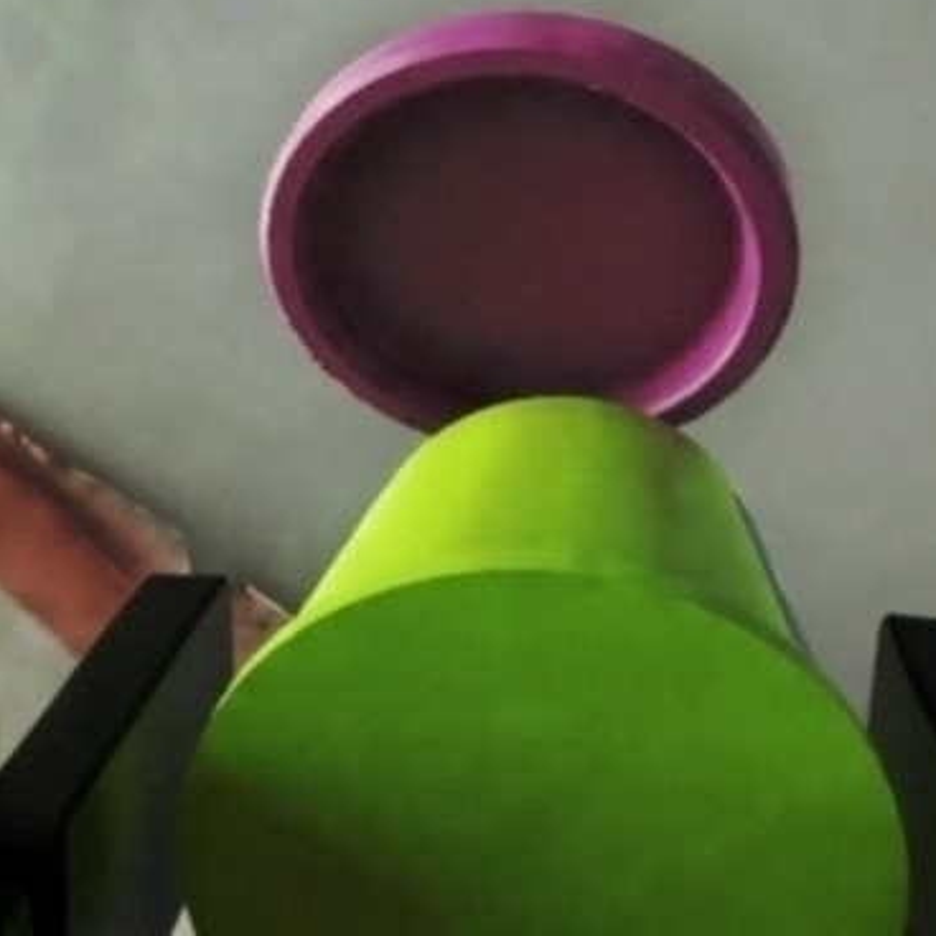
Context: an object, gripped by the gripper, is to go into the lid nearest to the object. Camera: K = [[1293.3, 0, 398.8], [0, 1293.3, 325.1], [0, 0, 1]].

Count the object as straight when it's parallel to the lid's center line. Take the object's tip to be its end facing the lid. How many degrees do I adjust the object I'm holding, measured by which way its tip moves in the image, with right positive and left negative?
2°
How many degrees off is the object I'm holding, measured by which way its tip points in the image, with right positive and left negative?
-2°
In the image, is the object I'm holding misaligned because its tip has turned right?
No
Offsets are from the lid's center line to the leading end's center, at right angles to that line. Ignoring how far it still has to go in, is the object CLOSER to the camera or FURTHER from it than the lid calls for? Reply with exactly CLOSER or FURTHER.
FURTHER
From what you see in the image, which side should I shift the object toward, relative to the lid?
The left
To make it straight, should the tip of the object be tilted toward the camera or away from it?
The tip should be tilted 21° toward the camera.
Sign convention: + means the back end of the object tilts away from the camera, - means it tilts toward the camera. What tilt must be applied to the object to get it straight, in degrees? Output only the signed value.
+21
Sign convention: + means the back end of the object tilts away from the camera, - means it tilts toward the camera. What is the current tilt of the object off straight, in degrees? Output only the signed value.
-21
